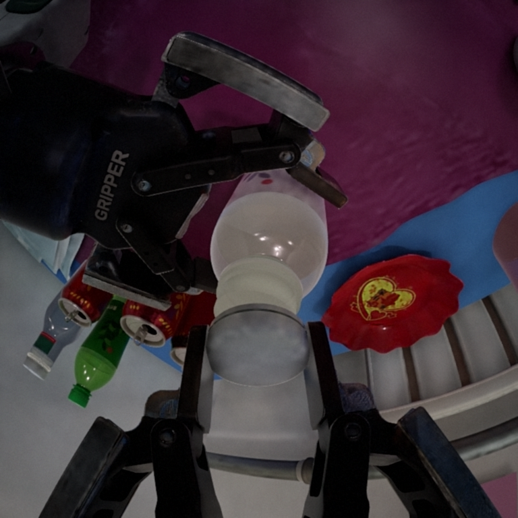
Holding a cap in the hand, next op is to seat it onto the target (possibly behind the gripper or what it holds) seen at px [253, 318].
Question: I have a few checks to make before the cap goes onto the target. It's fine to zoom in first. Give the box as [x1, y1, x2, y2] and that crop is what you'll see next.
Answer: [180, 210, 370, 400]
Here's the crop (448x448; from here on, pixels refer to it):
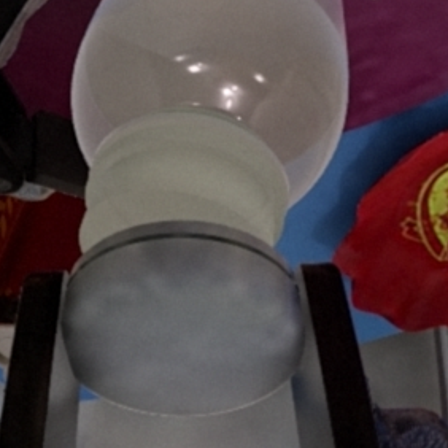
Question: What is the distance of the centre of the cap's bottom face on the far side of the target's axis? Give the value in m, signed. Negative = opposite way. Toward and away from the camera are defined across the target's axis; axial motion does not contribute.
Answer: 0.000
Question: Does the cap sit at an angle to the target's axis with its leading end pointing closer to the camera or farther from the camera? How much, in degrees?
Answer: 8° farther
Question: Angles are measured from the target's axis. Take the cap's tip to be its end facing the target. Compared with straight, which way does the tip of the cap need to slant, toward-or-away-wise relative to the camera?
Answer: Toward the camera
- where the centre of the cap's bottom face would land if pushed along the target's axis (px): (190, 259)
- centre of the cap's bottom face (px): (182, 304)
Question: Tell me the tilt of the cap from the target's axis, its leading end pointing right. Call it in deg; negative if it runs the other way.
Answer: -7
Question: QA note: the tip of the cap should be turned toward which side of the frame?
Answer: Right
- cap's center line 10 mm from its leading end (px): (181, 352)
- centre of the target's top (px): (173, 257)
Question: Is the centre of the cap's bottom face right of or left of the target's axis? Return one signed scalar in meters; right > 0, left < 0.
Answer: 0.003
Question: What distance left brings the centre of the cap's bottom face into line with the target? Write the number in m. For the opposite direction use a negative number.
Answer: 0.003
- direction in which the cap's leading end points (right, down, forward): [0.01, -0.54, 0.84]
